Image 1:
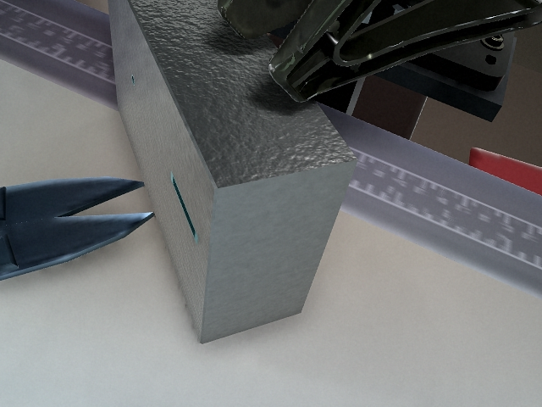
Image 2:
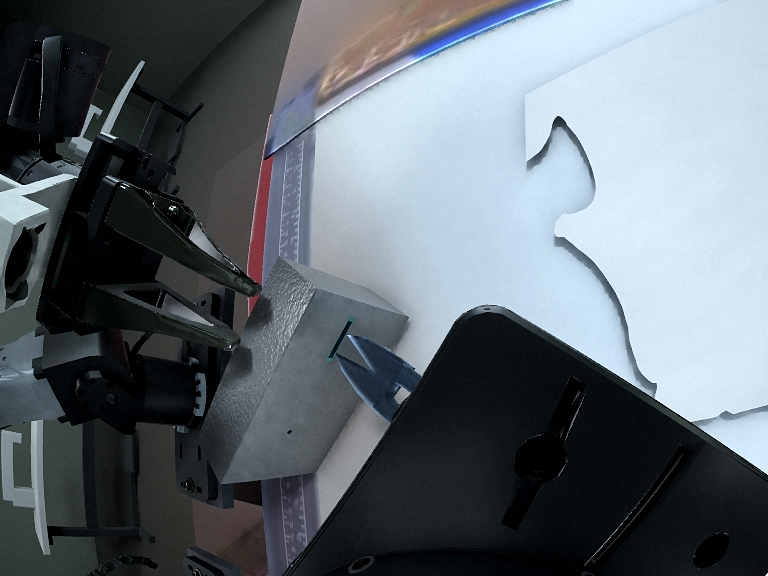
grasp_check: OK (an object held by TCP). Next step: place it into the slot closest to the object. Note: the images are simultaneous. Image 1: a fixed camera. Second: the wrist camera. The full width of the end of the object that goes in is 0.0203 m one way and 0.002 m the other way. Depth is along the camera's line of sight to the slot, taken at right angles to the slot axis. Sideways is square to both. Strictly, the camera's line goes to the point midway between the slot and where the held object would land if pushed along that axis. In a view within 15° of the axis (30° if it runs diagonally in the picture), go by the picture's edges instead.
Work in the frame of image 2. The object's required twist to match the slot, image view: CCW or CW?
CCW
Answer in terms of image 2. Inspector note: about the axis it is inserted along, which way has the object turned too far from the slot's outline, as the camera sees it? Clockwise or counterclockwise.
clockwise
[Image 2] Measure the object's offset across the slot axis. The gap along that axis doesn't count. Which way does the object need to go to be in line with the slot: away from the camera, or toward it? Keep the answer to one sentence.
It needs to go away from the camera.
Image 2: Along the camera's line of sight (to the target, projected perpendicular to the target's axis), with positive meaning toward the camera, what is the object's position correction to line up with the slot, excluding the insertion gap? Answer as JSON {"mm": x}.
{"mm": -9.7}
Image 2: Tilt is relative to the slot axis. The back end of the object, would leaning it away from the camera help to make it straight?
No
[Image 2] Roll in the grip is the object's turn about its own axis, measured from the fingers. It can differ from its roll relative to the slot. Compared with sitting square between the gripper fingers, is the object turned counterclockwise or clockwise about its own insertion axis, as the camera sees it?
Clockwise
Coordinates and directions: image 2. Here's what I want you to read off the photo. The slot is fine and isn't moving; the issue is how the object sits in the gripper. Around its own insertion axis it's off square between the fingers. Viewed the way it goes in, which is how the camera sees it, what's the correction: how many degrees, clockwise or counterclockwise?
7 degrees counterclockwise
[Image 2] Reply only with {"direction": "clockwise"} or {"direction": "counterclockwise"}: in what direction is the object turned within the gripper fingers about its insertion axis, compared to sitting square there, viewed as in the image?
{"direction": "clockwise"}
